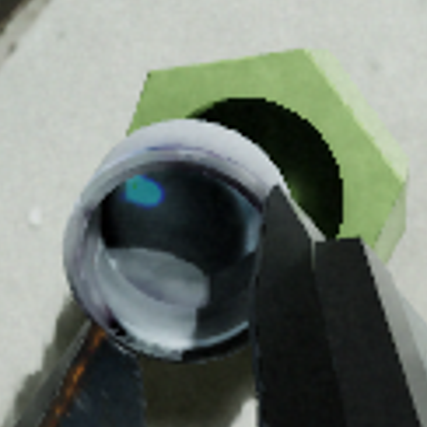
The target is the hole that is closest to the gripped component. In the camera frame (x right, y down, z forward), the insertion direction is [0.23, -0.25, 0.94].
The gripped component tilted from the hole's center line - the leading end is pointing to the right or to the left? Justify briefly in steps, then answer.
Leading end at [189, 220]
10 mm back along its center line: [181, 248]
If it were straight, that would be at [169, 234]
The difference has a component of 11.0 px to the right
At about 7.3 px/mm, that's 11.0 / 7.3 = 1.5 mm
Its tail end leans asin(1.5 / 10) = 9° that way, so its leading end points to the left
=> left

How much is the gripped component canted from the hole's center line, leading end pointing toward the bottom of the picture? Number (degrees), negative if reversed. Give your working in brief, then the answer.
Leading end at [189, 220]
10 mm back along its center line: [181, 248]
If it were straight, that would be at [169, 234]
The difference has a component of 13.6 px toward the bottom of the picture
At about 7.41 px/mm, that's 13.6 / 7.41 = 1.8 mm
Its tail end leans asin(1.8 / 10) = 10° that way, so its leading end points toward the top of the picture
=> -10

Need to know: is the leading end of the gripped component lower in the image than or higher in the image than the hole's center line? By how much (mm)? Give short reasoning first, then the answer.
Leading end at [189, 220], hole at [243, 199]
Gap along the axis ≈ 10.8 mm
Pushed straight in, it lands at [208, 206]
Its miss has a component of 8.5 px toward the bottom of the picture
Scale that way ≈ 6.41 px/mm
Offset = 8.5 / 6.41 = 1.3 mm
=> 1.3 mm lower

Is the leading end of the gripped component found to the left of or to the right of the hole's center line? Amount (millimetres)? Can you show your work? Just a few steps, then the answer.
Leading end at [189, 220], hole at [243, 199]
Gap along the axis ≈ 10.8 mm
Pushed straight in, it lands at [208, 206]
Its miss has a component of 35.4 px to the left
Scale that way ≈ 6.33 px/mm
Offset = 35.4 / 6.33 = 5.6 mm
=> 5.6 mm left
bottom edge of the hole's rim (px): [243, 295]
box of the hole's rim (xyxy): [148, 97, 343, 295]
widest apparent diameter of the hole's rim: 200 px
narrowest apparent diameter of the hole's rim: 192 px
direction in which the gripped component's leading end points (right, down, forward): [0.07, -0.43, 0.90]
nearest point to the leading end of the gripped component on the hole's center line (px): [227, 212]
